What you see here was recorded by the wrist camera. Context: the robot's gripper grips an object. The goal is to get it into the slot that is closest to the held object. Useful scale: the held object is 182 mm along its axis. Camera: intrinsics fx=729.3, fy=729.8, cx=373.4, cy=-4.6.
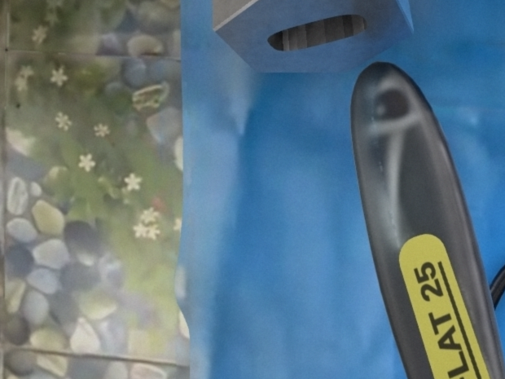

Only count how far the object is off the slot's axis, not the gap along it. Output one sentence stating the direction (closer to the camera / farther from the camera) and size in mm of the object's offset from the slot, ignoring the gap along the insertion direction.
The object is 10.9 mm farther from the camera.
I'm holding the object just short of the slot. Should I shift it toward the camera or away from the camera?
I should shift it toward the camera.
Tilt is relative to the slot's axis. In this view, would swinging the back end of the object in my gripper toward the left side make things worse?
No
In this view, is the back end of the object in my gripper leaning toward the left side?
No
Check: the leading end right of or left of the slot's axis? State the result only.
right
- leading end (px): (375, 63)
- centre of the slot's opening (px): (317, 33)
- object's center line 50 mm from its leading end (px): (437, 296)
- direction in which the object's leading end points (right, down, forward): [-0.23, -0.82, 0.52]
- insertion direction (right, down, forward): [-0.13, -0.84, 0.52]
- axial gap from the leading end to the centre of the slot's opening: 3.5 mm
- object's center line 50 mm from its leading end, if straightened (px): (409, 302)
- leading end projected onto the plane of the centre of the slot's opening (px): (373, 50)
